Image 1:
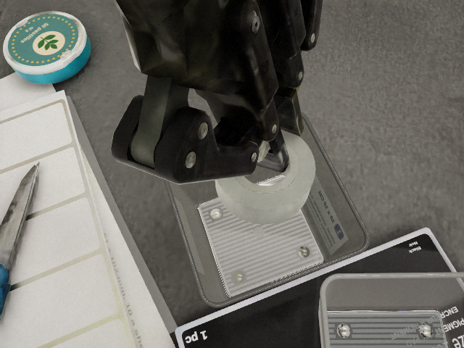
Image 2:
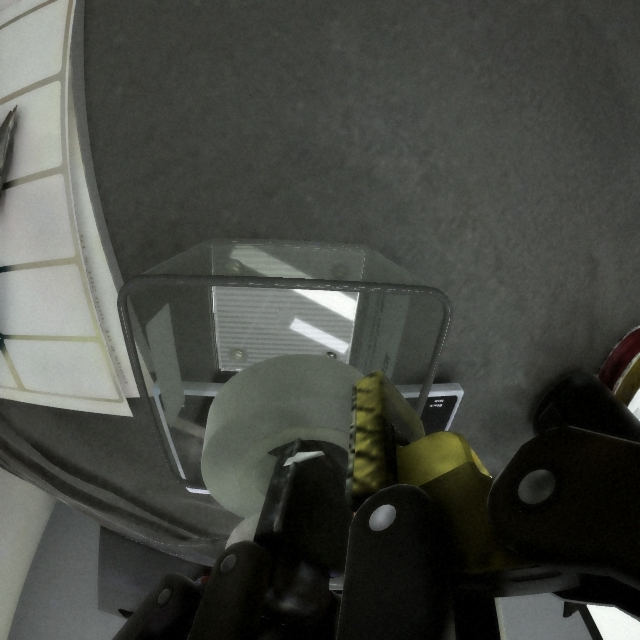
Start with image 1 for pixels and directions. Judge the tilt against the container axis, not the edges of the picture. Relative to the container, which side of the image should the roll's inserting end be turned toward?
Right
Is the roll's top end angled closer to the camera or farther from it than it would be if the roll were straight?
It's angled farther from the camera.
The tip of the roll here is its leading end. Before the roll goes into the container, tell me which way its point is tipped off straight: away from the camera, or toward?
Toward
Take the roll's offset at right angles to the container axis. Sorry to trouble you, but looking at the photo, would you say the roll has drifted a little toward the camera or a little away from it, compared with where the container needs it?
away
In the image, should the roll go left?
Yes
